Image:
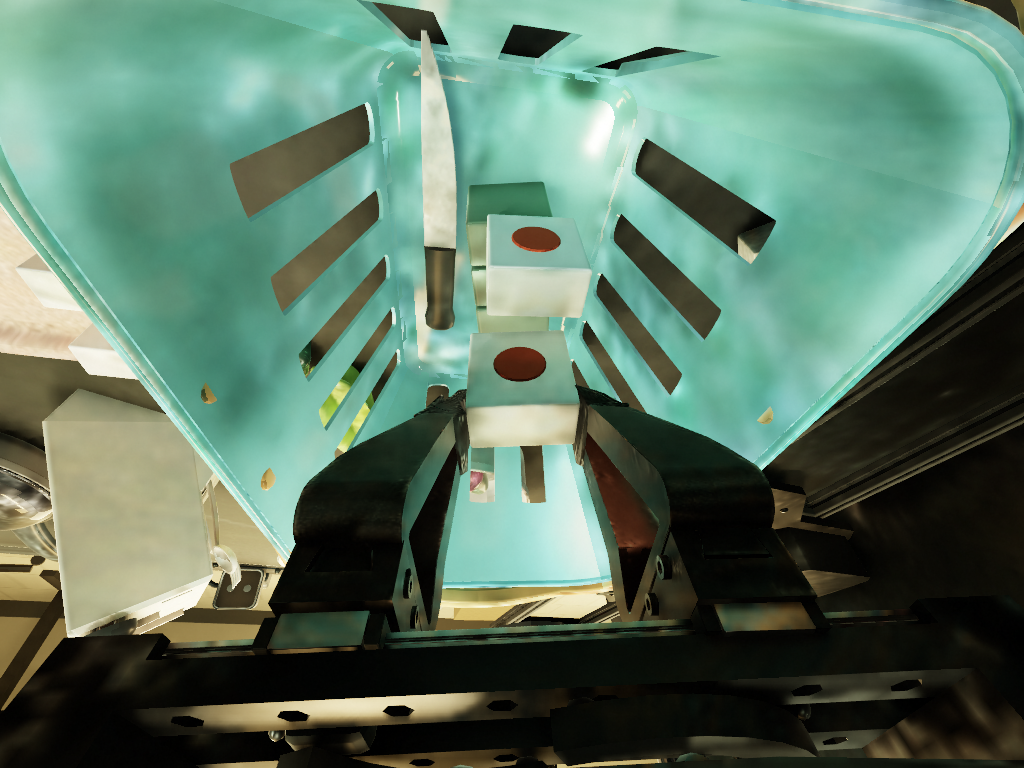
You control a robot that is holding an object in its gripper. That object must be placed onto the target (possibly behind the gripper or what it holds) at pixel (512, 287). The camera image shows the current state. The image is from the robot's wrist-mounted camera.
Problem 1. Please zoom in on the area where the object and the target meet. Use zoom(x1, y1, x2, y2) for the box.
zoom(350, 130, 660, 440)
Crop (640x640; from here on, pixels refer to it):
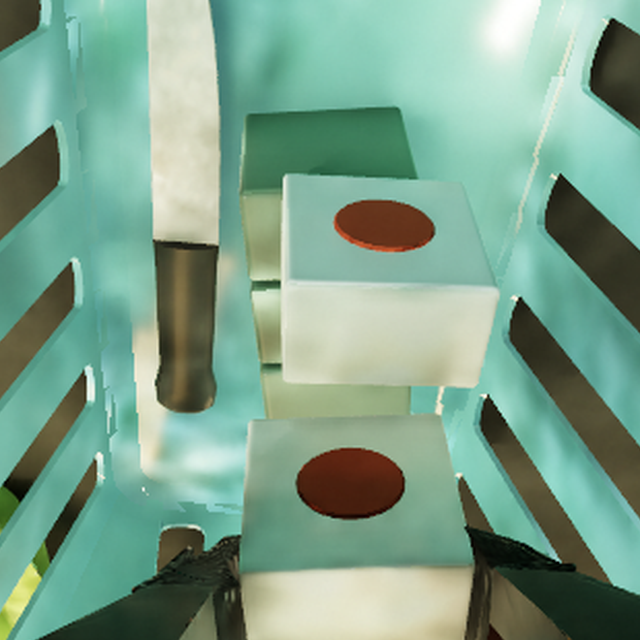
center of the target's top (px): [334, 325]
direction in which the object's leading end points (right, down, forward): [-0.04, -0.68, 0.73]
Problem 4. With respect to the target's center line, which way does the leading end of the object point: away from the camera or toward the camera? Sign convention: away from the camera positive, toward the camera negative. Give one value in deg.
4
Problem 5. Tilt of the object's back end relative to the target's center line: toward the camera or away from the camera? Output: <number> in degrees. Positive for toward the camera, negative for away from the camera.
4
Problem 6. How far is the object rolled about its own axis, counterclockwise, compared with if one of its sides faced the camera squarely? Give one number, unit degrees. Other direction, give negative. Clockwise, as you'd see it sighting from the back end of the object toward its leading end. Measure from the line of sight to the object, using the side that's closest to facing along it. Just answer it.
-3
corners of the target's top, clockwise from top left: [249, 289], [417, 280], [413, 357], [258, 366]
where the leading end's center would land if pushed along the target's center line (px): [334, 333]
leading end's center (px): [345, 457]
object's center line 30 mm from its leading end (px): [353, 571]
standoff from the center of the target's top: 40.8 mm
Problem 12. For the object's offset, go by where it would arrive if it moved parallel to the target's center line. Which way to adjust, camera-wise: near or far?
Near.
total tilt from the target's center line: 4°
